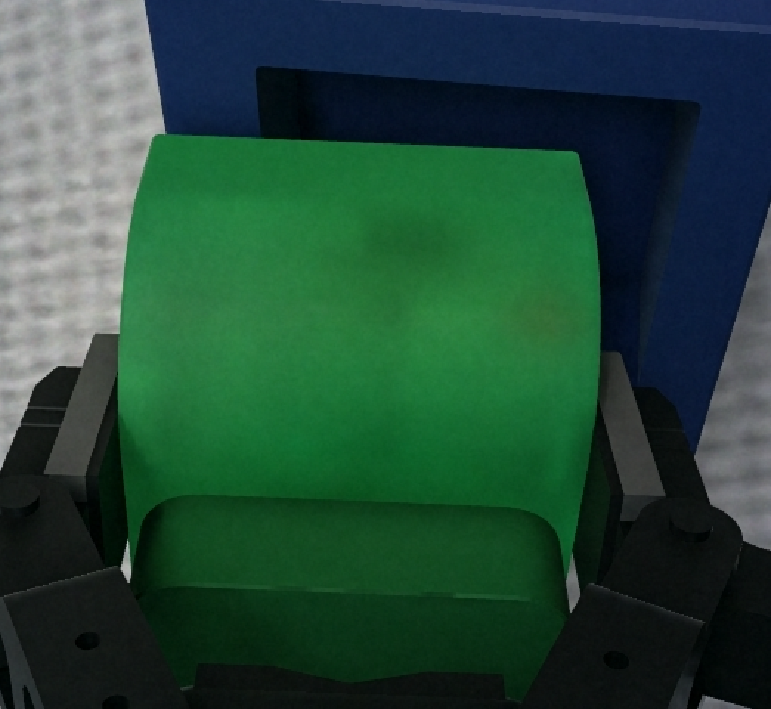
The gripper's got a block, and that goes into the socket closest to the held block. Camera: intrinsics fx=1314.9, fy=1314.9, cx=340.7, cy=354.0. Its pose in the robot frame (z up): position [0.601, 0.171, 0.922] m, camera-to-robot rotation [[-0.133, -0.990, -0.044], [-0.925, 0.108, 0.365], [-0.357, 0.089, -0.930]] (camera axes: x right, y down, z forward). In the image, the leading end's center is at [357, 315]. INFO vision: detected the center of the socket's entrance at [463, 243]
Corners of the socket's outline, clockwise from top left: [254, 65], [702, 102], [636, 390], [281, 351]
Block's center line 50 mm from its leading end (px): [351, 545]
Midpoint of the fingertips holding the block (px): [354, 401]
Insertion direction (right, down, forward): [0.16, -0.75, 0.64]
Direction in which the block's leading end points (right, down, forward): [0.02, -0.61, 0.79]
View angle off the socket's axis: 45°
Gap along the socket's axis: 14 mm
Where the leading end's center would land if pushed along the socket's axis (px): [370, 255]
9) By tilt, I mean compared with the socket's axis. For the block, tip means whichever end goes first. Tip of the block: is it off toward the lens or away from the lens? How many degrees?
Away from the lens, 13°
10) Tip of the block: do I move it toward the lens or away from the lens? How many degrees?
Toward the lens, 13°
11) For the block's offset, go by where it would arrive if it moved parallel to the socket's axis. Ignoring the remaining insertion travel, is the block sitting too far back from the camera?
Yes.
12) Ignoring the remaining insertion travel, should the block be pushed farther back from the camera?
No.
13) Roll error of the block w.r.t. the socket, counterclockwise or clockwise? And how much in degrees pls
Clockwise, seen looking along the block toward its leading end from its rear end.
Clockwise, 2°
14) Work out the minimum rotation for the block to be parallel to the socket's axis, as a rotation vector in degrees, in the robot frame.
[-8, -8, -8]
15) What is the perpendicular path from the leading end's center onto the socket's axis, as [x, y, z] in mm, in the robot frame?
[-0.2, -16.1, -0.2]
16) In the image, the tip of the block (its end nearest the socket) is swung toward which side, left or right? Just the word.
left
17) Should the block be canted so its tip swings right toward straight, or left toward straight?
Right
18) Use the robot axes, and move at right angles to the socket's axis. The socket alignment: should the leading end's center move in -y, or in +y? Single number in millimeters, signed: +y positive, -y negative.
-16
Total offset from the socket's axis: 16 mm
